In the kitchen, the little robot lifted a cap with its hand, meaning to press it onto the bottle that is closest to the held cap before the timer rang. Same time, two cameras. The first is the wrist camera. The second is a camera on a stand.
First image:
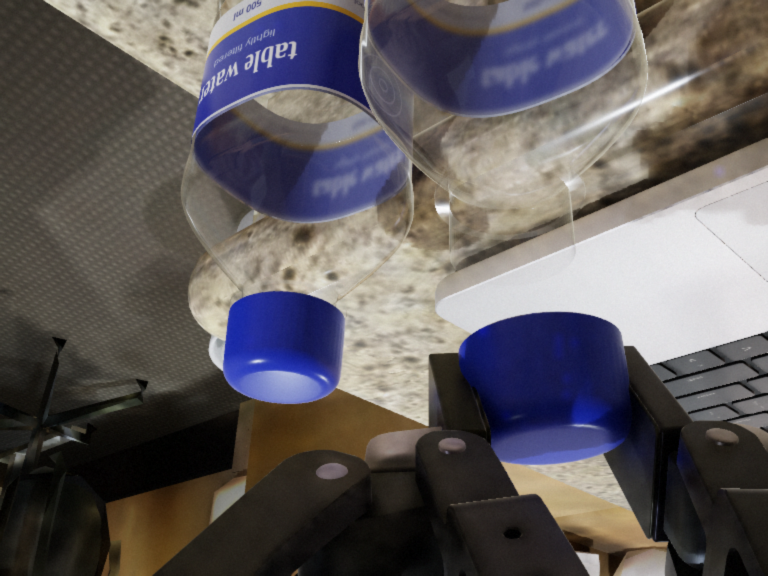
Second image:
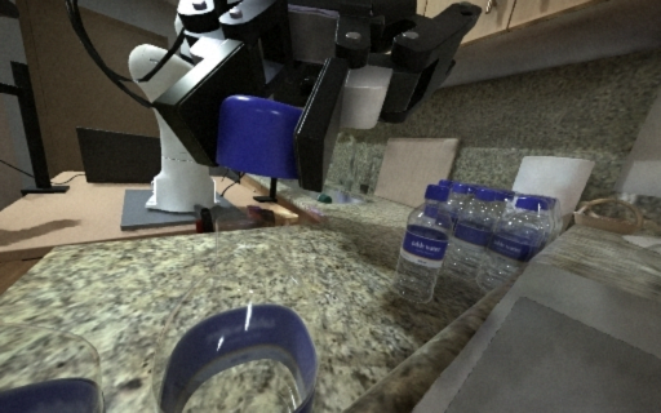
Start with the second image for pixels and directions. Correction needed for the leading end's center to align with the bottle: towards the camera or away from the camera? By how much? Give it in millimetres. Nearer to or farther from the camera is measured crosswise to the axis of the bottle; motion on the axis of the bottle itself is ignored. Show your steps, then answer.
The second image: leading end at (267, 169), bottle at (254, 220)
The first image: leading end at (538, 346), bottle at (512, 255)
Let g be the gap along the axis, d the offset away from the second image's camera, and s the offset to the right in the second image
s ≈ 3.5 mm
In the second image it looks 17.6 mm out along the axis: 0.94 g + 0.33 d - 0.01 s = 17.6
In the first image it looks 17.8 mm out along the axis: 0.86 g - 0.49 d - 0.14 s = 17.8
Solving: g = 19.7 mm, d = -2.7 mm
Answer: away, 2.7 mm
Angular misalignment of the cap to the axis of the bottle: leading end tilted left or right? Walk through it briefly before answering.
Leading end at (267, 169)
20 mm back along its center line: (275, 107)
If it were straight, that would be at (271, 107)
The difference has a component of 3.2 px right
At about 3.28 px/mm, that's 3.2 / 3.28 = 1.0 mm
Its back end leans asin(1.0 / 20) = 3° that way, so its leading end points left
Answer: left
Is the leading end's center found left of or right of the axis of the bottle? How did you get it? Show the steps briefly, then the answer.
Leading end at (267, 169), bottle at (254, 220)
Gap along the axis ≈ 19.7 mm
Pushed straight on, it lands at (264, 223)
Its miss has a component of 10.1 px right
Scale that way ≈ 2.83 px/mm
Offset = 10.1 / 2.83 = 3.6 mm
Answer: right
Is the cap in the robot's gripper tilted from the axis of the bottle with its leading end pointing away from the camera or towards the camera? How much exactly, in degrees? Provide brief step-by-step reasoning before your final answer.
If it were straight, the cap would be seen about 84° from end-on
It's seen about 82° from end-on
Its back end leans 84 - 82 = 2° towards the camera, so its leading end points away from the camera
Answer: away, 2°
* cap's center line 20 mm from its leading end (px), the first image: (551, 446)
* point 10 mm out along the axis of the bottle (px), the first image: (514, 299)
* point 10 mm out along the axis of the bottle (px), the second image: (255, 194)
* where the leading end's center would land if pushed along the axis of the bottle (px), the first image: (533, 259)
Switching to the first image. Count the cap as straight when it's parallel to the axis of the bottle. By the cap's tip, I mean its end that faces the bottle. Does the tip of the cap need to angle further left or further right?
Further right
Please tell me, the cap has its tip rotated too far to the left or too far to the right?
Too far to the left.
